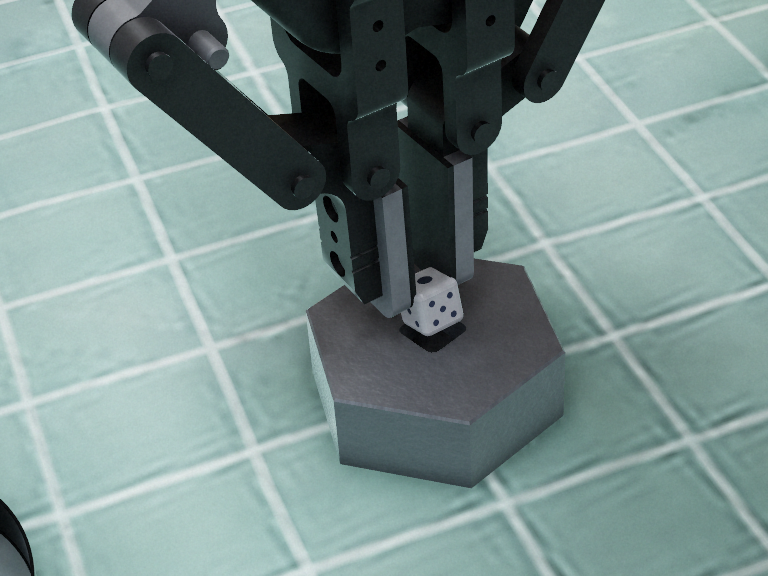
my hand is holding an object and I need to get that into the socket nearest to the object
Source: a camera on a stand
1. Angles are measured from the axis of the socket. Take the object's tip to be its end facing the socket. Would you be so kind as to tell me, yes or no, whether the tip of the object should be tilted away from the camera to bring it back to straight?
Yes
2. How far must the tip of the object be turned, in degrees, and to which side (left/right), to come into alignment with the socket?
8 degrees, left
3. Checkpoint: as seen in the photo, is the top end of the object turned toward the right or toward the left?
left
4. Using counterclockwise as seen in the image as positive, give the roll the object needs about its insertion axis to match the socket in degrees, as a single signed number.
10
